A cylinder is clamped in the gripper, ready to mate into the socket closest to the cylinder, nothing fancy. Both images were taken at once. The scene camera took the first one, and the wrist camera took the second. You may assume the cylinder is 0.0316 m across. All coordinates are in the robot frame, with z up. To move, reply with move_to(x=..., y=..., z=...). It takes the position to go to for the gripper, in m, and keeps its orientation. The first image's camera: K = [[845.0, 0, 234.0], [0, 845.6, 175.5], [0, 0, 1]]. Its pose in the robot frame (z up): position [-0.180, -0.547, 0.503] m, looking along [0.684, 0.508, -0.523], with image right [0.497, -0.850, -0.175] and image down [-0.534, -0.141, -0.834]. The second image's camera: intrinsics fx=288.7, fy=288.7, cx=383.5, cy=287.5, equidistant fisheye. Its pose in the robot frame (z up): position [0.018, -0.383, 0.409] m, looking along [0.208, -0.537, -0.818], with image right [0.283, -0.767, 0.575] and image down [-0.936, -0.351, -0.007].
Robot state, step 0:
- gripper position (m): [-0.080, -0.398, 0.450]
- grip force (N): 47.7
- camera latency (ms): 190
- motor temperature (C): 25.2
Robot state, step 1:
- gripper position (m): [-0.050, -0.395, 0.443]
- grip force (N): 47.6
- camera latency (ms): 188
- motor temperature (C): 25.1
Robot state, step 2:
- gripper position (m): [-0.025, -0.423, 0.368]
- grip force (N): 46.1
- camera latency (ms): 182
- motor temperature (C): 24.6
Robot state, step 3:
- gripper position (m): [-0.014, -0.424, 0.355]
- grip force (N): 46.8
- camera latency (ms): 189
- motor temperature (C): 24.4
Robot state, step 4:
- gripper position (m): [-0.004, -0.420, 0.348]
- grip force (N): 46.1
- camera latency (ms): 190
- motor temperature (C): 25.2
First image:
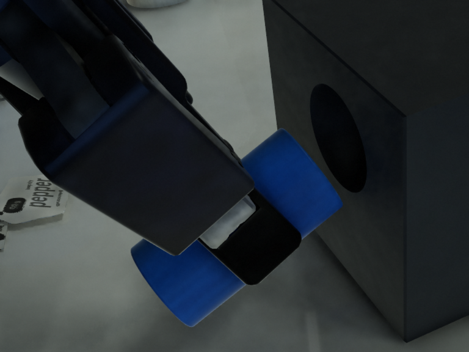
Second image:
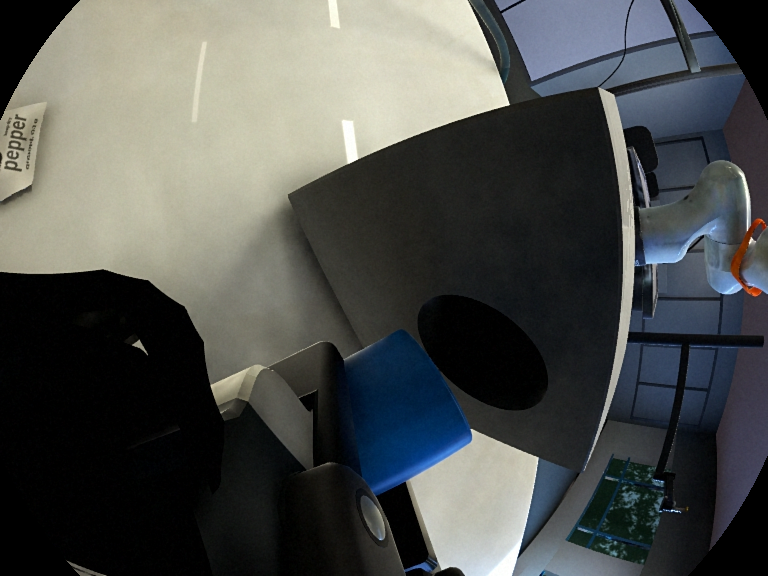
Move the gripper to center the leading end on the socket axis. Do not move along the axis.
move_to(x=-0.003, y=-0.419, z=0.354)

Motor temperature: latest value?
25.2 C
